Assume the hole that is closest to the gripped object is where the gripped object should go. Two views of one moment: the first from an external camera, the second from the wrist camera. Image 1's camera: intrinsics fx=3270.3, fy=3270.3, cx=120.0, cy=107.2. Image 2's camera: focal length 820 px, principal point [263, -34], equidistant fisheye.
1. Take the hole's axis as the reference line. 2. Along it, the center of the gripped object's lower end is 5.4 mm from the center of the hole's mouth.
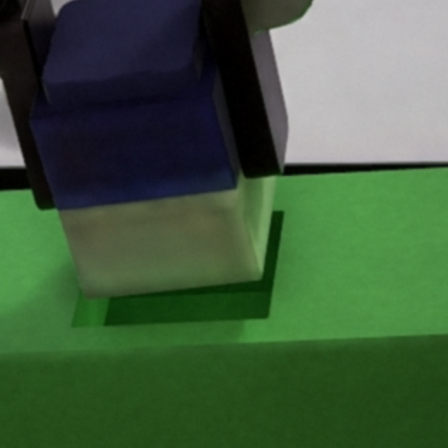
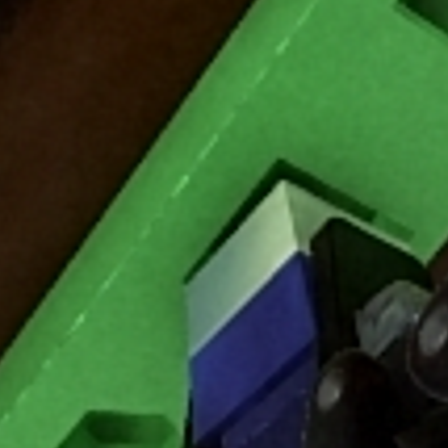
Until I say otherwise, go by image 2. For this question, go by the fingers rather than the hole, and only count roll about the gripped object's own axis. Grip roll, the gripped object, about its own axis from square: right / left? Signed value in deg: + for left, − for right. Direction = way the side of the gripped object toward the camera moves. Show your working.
Across its leading end, its midline runs from [250, 314] to [349, 212]
Square in the fingers, that would run from [252, 315] to [346, 211]
So it's rolled about 2° right
Answer: -2
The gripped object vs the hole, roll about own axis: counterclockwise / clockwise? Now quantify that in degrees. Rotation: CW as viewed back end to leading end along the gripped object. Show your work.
Across its leading end, its midline runs from [250, 314] to [349, 212]
Matched to the hole, that would run from [251, 315] to [347, 212]
So it's rolled about 1° clockwise
Answer: 1° clockwise
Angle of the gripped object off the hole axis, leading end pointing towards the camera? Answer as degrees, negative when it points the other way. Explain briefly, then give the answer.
Leading end at [297, 266]
20 mm back along its center line: [312, 339]
If it were straight, that would be at [312, 330]
The difference has a component of 10.0 px away from the camera
At about 4.16 px/mm, that's 10.0 / 4.16 = 2.4 mm
Its back end leans asin(2.4 / 20) = 7° that way, so its leading end points towards the camera
Answer: 7
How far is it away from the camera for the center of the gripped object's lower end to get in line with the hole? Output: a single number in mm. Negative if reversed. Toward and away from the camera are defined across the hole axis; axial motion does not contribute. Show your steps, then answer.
Image 2: leading end at [297, 266], hole at [299, 259]
Image 1: leading end at [183, 235], hole at [179, 267]
Let g be the gap along the axis, d the offset away from image 2's camera, and s the offset to the right in image 2
s ≈ -0.6 mm
In image 2 it looks 1.3 mm out along the axis: 0.58 g + 0.81 d = 1.3
In image 1 it looks 5.5 mm out along the axis: 0.84 g - 0.31 d - 0.44 s = 5.5
Solving: g = 5.4 mm, d = -2.3 mm
Answer: 2.3
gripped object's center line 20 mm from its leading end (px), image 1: [156, 144]
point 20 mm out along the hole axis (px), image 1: [164, 171]
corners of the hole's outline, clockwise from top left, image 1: [96, 219], [284, 210], [268, 318], [70, 327]
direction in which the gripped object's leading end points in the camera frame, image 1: [0.24, 0.81, 0.54]
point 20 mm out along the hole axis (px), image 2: [313, 320]
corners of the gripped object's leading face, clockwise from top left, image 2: [282, 177], [409, 243], [310, 340], [185, 285]
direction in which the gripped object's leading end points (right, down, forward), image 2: [-0.10, -0.36, 0.93]
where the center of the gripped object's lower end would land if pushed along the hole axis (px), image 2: [294, 251]
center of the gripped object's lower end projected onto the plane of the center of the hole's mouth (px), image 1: [187, 261]
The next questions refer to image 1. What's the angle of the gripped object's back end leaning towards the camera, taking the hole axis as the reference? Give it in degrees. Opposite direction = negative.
3
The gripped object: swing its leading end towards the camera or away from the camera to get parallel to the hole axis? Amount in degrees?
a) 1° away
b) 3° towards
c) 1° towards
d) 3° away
b
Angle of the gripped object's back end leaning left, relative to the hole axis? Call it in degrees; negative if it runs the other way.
6
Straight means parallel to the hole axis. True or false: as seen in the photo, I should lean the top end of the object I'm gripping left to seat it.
False
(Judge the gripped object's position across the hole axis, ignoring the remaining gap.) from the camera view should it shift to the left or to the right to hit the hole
to the left
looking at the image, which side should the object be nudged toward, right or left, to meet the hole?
left
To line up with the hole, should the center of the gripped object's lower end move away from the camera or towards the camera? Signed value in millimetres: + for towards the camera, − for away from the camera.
1.8
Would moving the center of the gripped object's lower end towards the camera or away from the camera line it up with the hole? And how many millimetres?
1.8 mm towards
